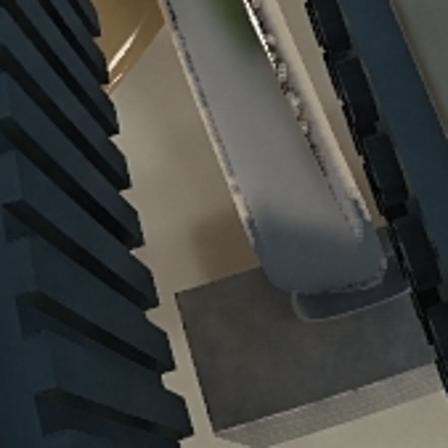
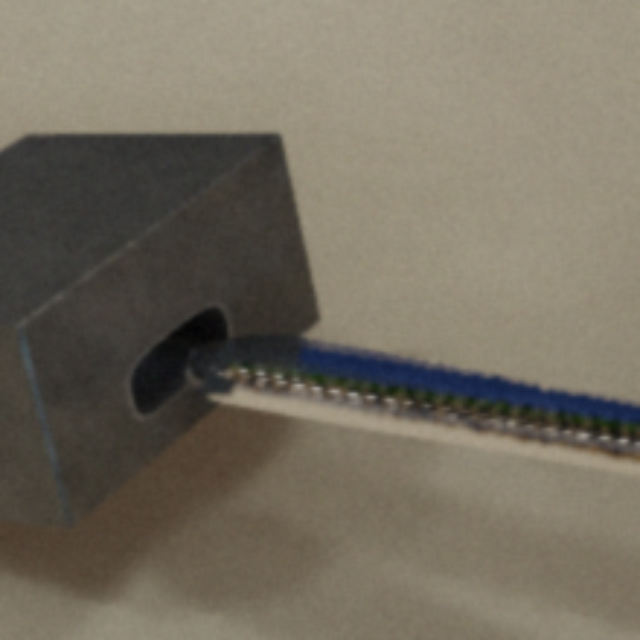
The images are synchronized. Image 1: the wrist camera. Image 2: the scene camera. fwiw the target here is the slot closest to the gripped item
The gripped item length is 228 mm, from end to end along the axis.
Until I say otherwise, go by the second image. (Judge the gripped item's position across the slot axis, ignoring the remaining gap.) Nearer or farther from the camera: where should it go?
nearer

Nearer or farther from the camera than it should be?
farther

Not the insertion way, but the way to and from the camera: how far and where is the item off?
3.9 mm too far from the camera

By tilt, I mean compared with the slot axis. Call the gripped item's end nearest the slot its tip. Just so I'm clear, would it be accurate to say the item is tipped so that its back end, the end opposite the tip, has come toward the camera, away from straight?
No

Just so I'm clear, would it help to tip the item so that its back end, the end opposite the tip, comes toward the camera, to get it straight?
Yes

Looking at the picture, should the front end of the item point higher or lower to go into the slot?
lower
